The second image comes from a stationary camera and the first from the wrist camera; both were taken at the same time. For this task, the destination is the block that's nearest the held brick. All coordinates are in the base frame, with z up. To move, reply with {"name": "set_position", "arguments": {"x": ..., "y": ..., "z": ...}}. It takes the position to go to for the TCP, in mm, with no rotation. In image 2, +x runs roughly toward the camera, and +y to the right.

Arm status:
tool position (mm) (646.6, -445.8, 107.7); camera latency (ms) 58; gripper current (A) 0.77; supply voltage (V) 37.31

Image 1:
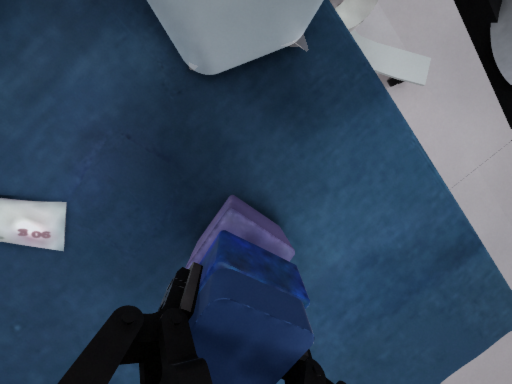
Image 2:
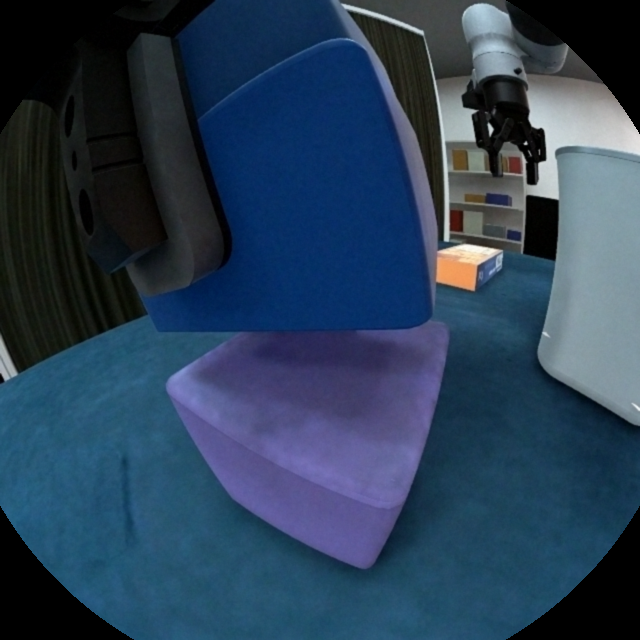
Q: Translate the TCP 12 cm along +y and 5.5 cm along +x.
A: {"name": "set_position", "arguments": {"x": 701.6, "y": -325.8, "z": 107.7}}
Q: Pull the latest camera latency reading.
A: 58 ms
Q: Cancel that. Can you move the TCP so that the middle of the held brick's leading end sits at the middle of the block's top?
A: {"name": "set_position", "arguments": {"x": 647.8, "y": -445.7, "z": 83.5}}
